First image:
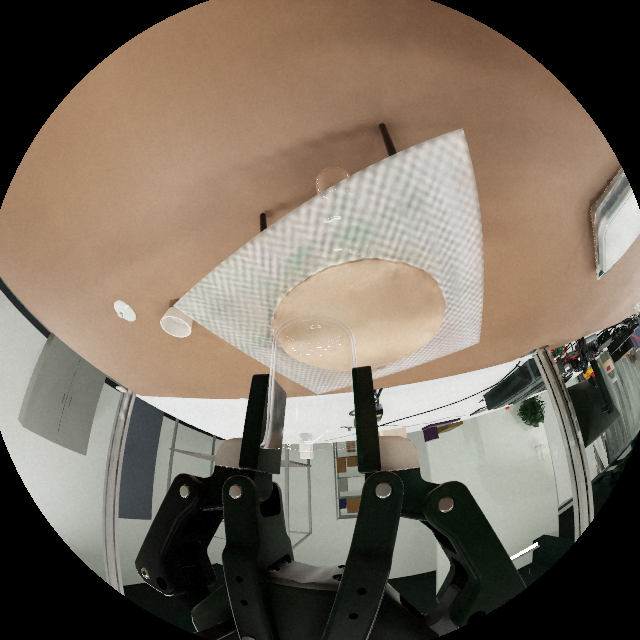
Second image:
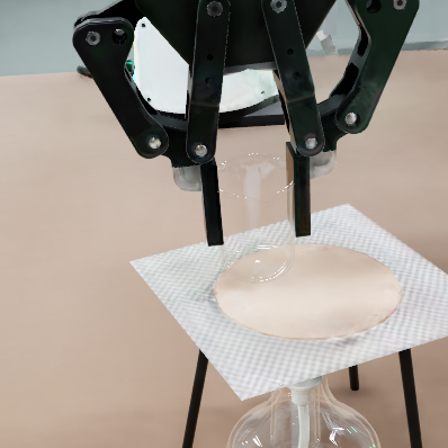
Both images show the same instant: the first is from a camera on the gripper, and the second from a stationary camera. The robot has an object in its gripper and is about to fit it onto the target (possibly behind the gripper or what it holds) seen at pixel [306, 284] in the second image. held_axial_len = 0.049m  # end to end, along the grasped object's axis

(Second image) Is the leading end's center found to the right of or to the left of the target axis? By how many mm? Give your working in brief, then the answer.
Leading end at (258,266), target at (306,284)
Gap along the axis ≈ 4.2 mm
Pushed straight on, it lands at (258,274)
Its miss has a component of 48.5 px to the left
Scale that way ≈ 2.17 px/mm
Offset = 48.5 / 2.17 = 22.4 mm
=> 22.4 mm left

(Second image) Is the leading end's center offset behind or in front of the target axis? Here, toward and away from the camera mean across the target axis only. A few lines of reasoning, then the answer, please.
The second image: leading end at (258,266), target at (306,284)
The first image: leading end at (313,331), target at (361,333)
Let g be the gap along the axis, d the offset away from the second image's camera, and s the offset to the right in the second image
s ≈ -22.4 mm
In the second image it looks 8.2 mm out along the axis: 0.86 g + 0.51 d + 0.02 s = 8.2
In the first image it looks -4.2 mm out along the axis: 0.83 g - 0.55 d + 0.1 s = -4.2
Solving: g = 4.2 mm, d = 9.9 mm
=> Behind

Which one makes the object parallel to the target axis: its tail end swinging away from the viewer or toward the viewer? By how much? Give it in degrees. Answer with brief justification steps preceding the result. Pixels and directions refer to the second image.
If it were straight, the object would be seen about 61° from end-on
It's seen about 55° from end-on
Its tail end leans 61 - 55 = 6° toward the viewer, so its leading end points away from the viewer
=> 6 deg away

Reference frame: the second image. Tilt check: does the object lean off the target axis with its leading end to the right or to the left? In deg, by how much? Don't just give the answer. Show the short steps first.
Leading end at (258,266)
30 mm back along its center line: (255,212)
If it were straight, that would be at (257,208)
The difference has a component of 1.7 px to the left
At about 2.23 px/mm, that's 1.7 / 2.23 = 0.8 mm
Its tail end leans asin(0.8 / 30) = 2° that way, so its leading end points to the right
=> 2 deg right

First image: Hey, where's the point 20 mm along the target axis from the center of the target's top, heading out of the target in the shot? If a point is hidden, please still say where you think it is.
(367,370)

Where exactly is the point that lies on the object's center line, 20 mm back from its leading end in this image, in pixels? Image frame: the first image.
(313,375)

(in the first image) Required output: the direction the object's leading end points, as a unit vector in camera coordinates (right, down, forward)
[-0.01, -0.84, 0.54]

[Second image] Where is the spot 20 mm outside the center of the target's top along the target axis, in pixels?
(307,246)

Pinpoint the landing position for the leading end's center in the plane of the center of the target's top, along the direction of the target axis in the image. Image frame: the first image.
(313,323)
